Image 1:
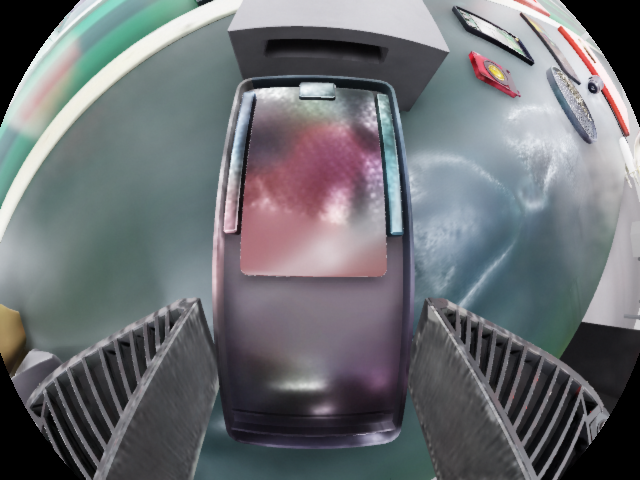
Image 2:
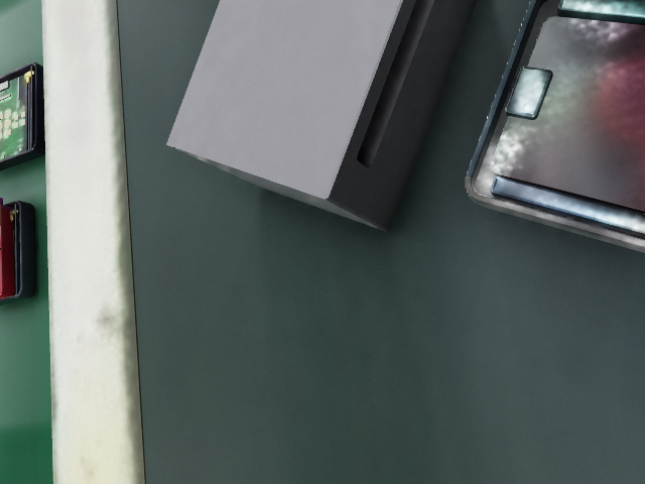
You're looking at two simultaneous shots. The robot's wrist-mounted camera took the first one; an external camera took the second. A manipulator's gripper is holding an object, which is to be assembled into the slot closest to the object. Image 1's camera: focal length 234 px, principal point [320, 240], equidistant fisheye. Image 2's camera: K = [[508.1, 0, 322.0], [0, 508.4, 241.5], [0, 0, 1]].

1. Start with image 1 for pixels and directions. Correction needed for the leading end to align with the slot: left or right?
Right
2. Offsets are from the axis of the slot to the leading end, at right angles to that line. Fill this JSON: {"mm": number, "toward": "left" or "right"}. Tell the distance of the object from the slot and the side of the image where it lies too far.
{"mm": 3.0, "toward": "left"}
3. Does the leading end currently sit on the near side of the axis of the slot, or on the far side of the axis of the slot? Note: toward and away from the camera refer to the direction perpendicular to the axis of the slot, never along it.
Near side
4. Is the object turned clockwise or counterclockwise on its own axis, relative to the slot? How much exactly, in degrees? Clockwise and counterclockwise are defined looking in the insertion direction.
Counterclockwise, 2°
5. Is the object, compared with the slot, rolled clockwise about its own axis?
No
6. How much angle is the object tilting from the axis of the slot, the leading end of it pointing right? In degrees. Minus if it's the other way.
0
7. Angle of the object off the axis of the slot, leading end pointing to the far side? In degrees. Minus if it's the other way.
1
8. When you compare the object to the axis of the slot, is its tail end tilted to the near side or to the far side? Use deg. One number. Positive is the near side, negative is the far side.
1
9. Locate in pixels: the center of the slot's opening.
[324, 49]
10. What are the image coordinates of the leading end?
[315, 83]
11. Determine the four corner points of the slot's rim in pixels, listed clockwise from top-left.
[260, 40], [389, 48], [382, 64], [263, 58]
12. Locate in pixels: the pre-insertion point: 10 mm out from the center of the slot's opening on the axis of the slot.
[324, 63]
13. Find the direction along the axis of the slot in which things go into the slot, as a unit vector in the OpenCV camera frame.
[0.02, -1.00, 0.09]
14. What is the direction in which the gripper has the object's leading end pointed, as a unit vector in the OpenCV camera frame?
[0.01, -0.99, 0.12]
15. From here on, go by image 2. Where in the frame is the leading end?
[499, 94]
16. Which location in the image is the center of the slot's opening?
[398, 71]
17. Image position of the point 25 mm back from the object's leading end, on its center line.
[620, 116]
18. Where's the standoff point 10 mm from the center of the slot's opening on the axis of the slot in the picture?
[433, 78]
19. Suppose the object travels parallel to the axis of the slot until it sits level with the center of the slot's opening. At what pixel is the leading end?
[386, 71]
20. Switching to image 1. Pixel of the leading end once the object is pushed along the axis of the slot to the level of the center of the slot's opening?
[317, 36]
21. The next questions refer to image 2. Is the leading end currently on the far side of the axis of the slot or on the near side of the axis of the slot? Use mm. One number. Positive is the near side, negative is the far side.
7.9
